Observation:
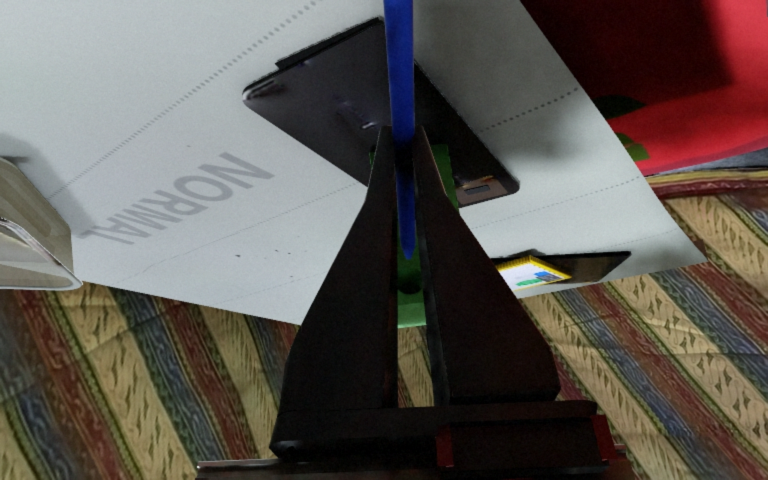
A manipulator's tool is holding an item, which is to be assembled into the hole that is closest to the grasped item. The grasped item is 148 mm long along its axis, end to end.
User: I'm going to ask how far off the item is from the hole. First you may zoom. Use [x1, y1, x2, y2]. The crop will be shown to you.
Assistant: [340, 210, 450, 320]
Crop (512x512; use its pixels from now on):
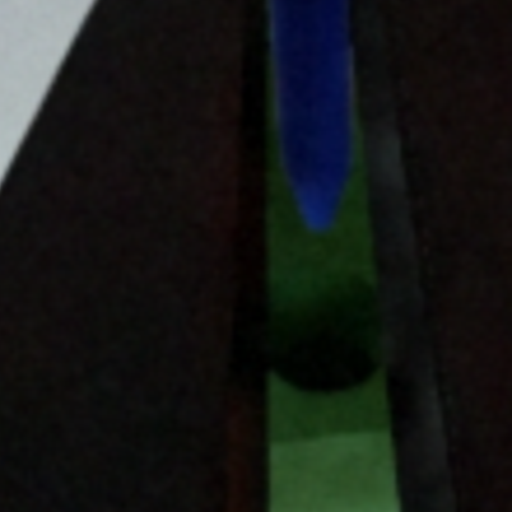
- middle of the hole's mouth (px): [324, 329]
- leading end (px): [319, 224]
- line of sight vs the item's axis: 27°
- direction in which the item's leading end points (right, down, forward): [0.06, 0.49, 0.87]
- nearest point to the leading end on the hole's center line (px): [324, 317]
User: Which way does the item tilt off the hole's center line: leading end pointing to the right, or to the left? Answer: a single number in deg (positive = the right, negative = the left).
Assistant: 1
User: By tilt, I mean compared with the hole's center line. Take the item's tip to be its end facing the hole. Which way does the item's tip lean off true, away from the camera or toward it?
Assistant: Toward
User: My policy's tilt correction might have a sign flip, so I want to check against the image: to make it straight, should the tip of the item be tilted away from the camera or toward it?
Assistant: The tip should be tilted away from the camera.
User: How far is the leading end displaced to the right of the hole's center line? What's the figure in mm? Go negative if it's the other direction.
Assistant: -0.5
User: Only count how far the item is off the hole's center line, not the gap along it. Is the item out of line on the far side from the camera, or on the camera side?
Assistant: On the far side from the camera, 8.4 mm.
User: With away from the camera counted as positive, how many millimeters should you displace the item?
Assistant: -8.4 mm
